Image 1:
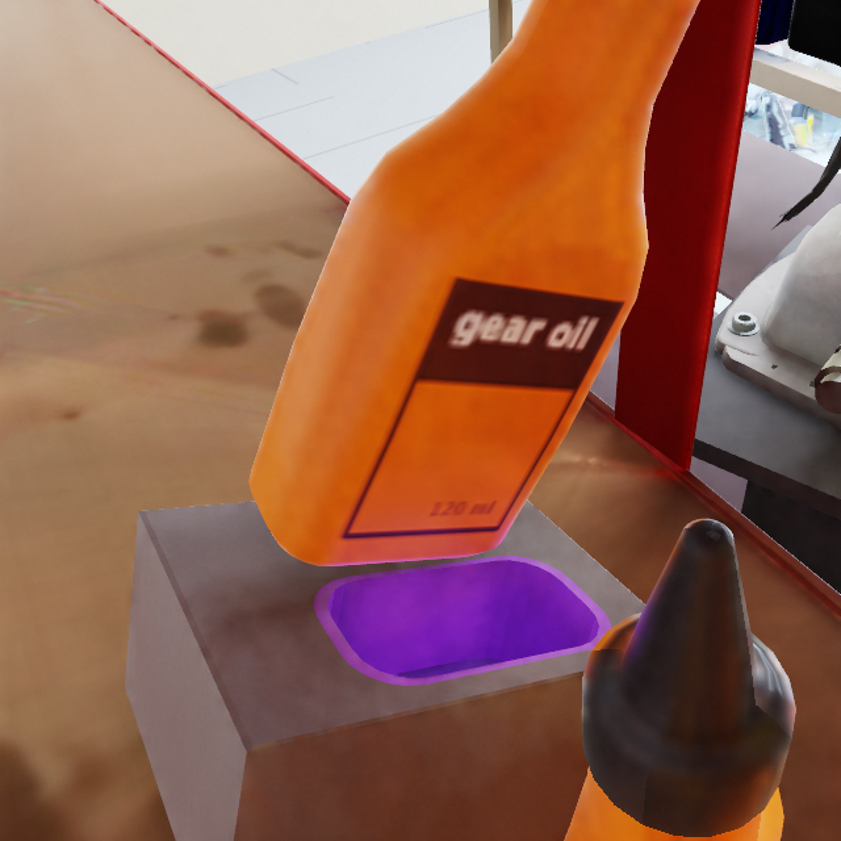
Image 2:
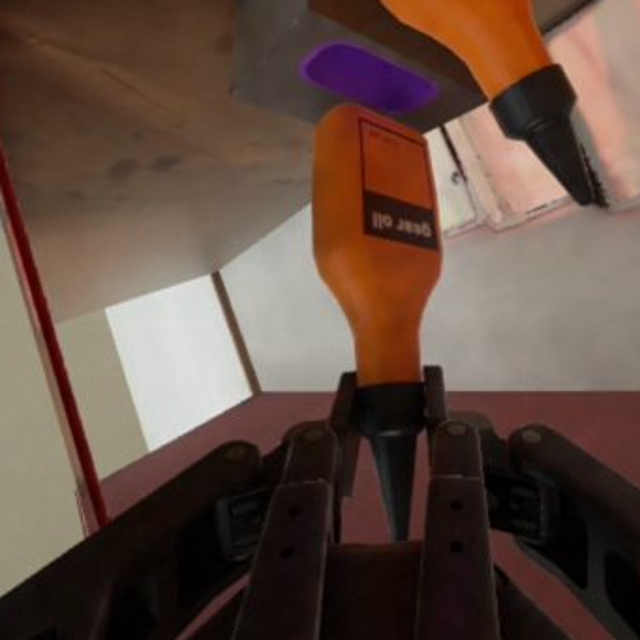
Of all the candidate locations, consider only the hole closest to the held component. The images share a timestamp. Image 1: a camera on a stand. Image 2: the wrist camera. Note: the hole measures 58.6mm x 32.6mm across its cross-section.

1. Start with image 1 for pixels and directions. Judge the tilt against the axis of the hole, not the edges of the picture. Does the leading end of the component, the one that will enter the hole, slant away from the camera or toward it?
away
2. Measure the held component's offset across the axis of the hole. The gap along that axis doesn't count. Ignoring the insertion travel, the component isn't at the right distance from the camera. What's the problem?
It's too far from the camera.
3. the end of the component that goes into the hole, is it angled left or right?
left
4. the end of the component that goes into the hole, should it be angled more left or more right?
right
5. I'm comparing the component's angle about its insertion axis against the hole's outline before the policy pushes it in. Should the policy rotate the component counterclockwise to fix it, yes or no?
No.
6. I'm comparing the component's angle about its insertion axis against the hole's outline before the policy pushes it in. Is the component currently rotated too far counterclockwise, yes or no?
Yes.
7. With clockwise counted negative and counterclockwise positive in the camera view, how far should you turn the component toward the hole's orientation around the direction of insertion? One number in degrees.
-2°
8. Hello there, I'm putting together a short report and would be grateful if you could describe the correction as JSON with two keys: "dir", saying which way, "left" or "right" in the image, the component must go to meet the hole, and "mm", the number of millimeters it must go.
{"dir": "right", "mm": 23.3}
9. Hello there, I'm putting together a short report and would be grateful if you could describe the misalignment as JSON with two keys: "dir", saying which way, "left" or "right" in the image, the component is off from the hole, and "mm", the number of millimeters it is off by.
{"dir": "left", "mm": 23.3}
